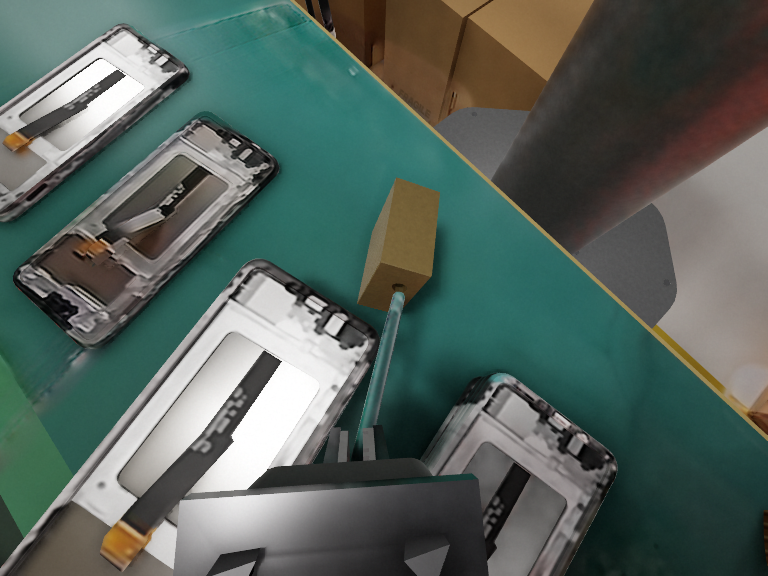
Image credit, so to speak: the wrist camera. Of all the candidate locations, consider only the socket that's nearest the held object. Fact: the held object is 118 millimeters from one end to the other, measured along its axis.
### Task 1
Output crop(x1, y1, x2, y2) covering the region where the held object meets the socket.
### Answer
crop(350, 250, 470, 370)
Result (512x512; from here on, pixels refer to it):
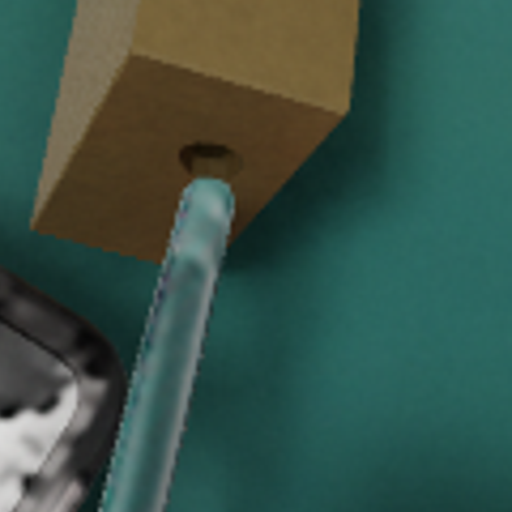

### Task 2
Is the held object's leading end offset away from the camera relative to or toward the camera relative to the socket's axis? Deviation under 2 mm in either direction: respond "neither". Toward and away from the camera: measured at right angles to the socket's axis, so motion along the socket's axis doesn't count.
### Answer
Toward

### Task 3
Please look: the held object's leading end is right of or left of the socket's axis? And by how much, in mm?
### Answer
Right, 0.5 mm

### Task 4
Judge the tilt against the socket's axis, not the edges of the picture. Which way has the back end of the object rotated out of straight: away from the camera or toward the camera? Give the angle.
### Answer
Away from the camera, 6°

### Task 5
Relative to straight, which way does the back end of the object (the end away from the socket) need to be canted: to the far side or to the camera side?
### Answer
Camera side

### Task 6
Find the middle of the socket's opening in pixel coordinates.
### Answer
[212, 162]

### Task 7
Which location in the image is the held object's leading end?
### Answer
[213, 188]

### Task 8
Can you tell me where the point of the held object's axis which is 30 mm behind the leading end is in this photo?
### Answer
[145, 467]

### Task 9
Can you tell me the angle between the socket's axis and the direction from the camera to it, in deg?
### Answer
61 degrees

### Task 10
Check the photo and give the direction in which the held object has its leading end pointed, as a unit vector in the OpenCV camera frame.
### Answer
[0.24, -0.89, 0.38]

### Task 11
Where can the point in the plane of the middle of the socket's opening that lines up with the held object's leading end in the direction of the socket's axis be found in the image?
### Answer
[222, 120]
